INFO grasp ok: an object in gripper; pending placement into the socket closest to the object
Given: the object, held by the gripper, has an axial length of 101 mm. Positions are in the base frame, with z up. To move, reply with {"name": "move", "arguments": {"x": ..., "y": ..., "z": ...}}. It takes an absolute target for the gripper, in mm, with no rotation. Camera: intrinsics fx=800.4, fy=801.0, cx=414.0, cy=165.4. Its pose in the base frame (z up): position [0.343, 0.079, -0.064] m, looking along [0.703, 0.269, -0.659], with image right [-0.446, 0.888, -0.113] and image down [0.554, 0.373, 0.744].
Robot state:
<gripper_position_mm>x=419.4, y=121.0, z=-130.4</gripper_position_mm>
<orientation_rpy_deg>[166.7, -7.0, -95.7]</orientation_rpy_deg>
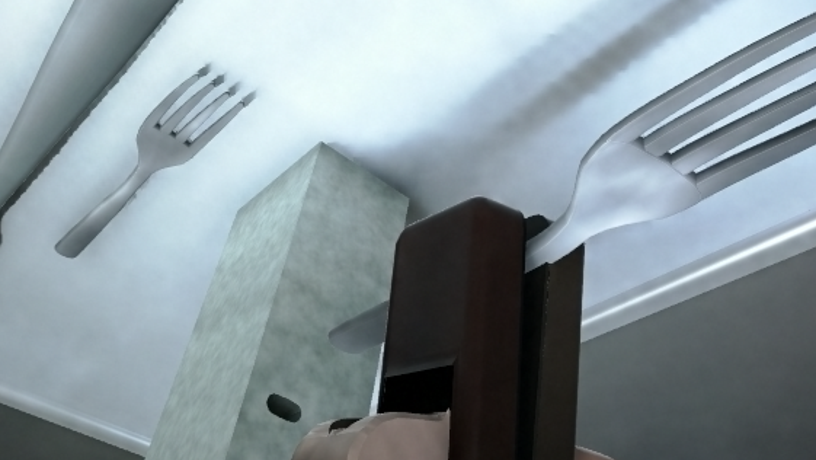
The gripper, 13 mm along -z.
{"name": "move", "arguments": {"x": 419.4, "y": 121.0, "z": -143.4}}
